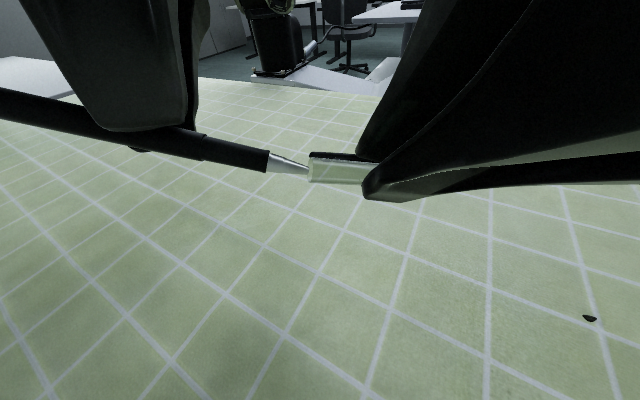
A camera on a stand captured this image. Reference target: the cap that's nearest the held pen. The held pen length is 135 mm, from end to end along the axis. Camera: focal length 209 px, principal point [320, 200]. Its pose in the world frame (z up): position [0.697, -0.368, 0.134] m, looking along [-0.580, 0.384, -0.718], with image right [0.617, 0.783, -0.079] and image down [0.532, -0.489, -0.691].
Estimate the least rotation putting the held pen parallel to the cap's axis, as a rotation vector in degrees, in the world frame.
[5, 0, 7]

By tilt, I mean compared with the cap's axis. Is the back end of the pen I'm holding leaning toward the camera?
No.

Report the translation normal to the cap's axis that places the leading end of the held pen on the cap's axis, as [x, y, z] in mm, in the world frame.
[0.0, 0.1, 0.4]

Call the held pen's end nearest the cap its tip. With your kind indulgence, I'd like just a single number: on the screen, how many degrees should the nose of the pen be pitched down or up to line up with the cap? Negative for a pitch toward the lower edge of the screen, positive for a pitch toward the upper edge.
+8°

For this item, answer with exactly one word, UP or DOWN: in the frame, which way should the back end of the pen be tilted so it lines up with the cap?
DOWN
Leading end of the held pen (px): [308, 171]
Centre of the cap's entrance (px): [309, 170]
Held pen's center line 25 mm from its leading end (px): [240, 155]
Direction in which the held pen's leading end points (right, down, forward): [0.95, 0.18, 0.24]

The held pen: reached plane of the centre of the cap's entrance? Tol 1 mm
Yes
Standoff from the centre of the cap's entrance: 0.5 mm
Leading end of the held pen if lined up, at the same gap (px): [308, 170]
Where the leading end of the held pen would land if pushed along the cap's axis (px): [309, 171]
